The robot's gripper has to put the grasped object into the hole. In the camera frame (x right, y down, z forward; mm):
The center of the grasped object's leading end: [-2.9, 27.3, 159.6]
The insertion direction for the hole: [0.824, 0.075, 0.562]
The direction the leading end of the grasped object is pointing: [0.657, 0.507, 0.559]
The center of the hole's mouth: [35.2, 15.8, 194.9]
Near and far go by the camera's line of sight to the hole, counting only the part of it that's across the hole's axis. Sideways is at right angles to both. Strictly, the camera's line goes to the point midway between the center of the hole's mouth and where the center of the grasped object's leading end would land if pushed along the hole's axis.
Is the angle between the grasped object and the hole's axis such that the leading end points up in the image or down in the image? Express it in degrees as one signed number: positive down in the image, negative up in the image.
26
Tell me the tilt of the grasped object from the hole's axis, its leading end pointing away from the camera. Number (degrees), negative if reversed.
8
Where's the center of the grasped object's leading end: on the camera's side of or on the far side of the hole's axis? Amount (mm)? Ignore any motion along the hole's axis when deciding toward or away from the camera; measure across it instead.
camera's side, 6.2 mm
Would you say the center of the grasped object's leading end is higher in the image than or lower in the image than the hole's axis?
lower
